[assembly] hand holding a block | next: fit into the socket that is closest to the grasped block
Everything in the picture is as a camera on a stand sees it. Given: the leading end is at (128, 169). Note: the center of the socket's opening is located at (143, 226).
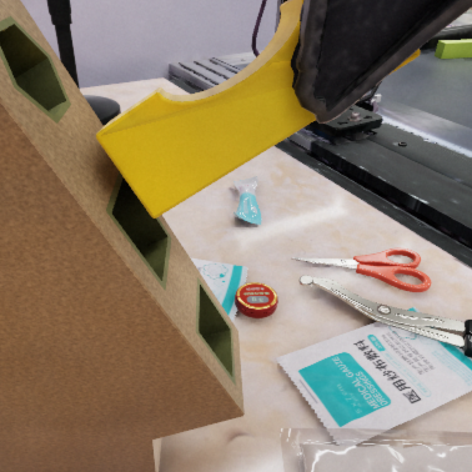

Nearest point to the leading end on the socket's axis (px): (160, 218)
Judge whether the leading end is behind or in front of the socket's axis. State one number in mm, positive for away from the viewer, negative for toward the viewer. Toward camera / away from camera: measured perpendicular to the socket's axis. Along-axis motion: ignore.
-6.4
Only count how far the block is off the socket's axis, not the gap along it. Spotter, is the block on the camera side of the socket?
Yes
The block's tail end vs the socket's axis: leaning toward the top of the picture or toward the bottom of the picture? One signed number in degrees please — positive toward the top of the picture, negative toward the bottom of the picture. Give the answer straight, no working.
+7
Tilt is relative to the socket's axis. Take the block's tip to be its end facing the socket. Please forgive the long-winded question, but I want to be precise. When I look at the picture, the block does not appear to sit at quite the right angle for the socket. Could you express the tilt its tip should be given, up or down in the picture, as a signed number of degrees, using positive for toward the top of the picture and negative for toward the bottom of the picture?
+7°
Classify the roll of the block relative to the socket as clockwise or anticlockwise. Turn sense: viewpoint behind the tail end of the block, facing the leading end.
Clockwise
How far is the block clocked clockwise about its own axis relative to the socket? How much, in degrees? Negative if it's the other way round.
+10
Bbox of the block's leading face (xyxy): [93, 123, 156, 220]
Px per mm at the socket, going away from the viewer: 1.3
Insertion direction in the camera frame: [-0.89, 0.35, 0.30]
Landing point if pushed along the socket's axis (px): (111, 178)
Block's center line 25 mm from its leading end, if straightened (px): (208, 130)
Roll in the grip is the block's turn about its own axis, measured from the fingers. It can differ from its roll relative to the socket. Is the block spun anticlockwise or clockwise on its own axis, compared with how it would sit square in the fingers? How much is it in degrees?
0°
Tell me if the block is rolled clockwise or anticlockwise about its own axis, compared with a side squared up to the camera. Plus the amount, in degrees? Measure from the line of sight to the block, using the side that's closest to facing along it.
Anticlockwise, 8°
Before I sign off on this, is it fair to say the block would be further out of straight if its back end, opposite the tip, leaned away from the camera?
Yes
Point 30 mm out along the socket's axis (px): (233, 186)
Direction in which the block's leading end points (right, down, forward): [-0.85, 0.50, 0.18]
